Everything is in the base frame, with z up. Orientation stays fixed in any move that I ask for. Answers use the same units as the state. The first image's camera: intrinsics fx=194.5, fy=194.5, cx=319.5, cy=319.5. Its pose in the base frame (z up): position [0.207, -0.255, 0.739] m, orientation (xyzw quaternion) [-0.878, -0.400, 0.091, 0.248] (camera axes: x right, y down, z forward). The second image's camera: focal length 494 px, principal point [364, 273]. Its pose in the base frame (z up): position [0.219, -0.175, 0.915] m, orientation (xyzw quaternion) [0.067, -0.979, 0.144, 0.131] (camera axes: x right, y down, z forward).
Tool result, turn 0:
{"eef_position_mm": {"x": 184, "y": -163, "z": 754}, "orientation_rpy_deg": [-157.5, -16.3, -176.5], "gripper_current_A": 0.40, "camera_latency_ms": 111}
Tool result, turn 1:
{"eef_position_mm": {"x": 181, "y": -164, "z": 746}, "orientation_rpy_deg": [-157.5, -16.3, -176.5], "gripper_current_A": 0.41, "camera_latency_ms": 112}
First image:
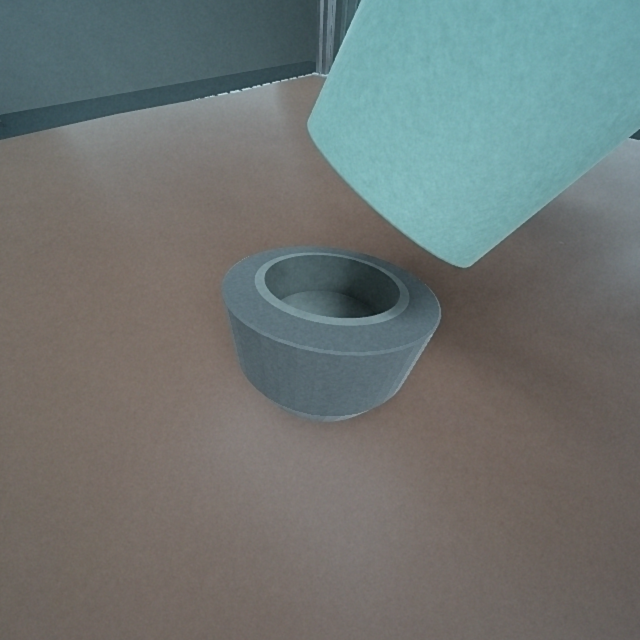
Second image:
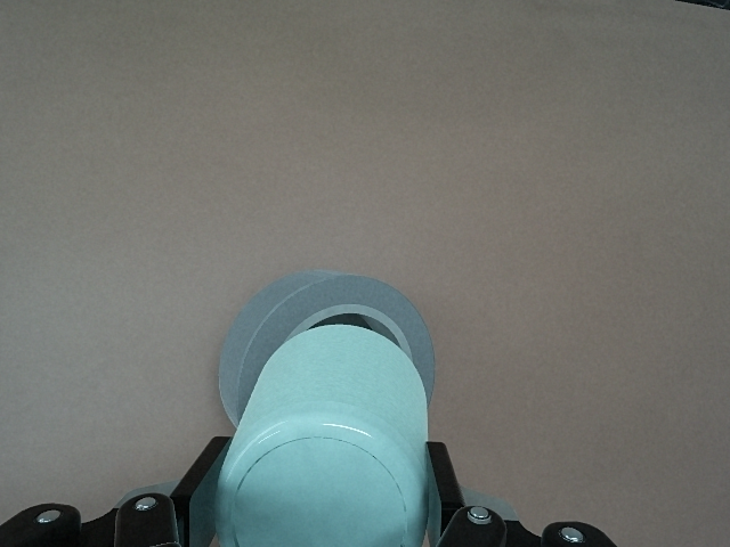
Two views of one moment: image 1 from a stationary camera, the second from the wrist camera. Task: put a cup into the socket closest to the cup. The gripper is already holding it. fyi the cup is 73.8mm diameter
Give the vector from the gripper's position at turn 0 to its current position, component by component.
{"x": -3, "y": -1, "z": -8}

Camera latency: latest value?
112 ms

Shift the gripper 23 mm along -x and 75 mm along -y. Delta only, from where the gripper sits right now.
{"x": -23, "y": -75, "z": 0}

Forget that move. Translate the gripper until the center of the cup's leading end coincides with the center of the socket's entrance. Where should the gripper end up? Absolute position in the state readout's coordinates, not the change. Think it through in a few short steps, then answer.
Now at {"x": 181, "y": -164, "z": 746}
Move by {"x": -12, "y": -15, "z": -46}
x: 181 - 12 = 169
y: -164 - 15 = -179
z: 746 - 46 = 700
=> {"x": 169, "y": -179, "z": 700}
